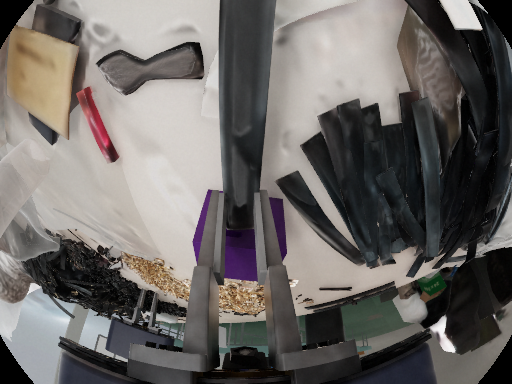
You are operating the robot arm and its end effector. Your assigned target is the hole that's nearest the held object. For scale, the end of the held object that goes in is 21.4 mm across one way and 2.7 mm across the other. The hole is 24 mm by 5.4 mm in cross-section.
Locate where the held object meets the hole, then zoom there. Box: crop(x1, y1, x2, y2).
crop(180, 120, 320, 260)
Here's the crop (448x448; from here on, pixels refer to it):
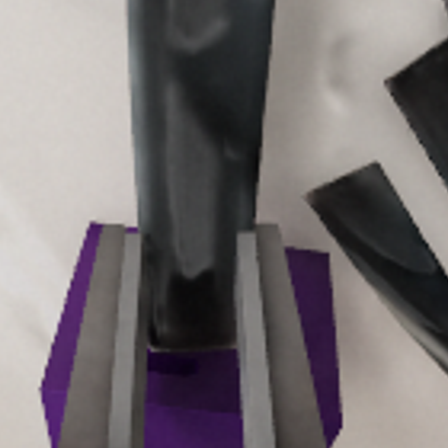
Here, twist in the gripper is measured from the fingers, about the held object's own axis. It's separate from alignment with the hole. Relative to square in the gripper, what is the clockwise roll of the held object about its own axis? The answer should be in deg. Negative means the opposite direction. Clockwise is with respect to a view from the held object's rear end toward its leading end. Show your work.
Across its leading end, its midline runs from (148, 347) to (243, 344)
Square in the fingers, that would run from (148, 346) to (243, 345)
So it's rolled about 2° counterclockwise
So: -2
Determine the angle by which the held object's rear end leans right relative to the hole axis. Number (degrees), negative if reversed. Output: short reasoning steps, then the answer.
Leading end at (196, 346)
50 mm back along its center line: (197, 165)
If it were straight, that would be at (223, 164)
The difference has a component of 25.0 px left
At about 5.96 px/mm, that's 25.0 / 5.96 = 4.2 mm
Its rear end leans asin(4.2 / 50) = 5° that way, so its leading end points right
So: -5
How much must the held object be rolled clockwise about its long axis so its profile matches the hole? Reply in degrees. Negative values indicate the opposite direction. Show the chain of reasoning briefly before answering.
Across its leading end, its midline runs from (148, 347) to (243, 344)
Matched to the hole, that would run from (148, 342) to (243, 349)
So it's rolled about 7° counterclockwise
So: 7
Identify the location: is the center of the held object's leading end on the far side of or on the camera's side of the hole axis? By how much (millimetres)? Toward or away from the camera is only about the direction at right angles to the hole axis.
Far side, 2.0 mm
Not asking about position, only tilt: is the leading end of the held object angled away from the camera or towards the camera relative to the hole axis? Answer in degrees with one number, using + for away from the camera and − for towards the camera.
1
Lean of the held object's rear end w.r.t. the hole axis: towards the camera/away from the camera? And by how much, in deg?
Towards, 1 deg
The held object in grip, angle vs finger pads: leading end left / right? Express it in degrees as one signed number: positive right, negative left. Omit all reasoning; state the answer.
-1
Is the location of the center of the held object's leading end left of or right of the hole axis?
Right
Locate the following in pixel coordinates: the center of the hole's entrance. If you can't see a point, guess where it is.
(147, 361)
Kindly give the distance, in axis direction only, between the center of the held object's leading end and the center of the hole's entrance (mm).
5.1 mm
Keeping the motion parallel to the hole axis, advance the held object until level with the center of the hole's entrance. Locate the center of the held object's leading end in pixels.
(194, 359)
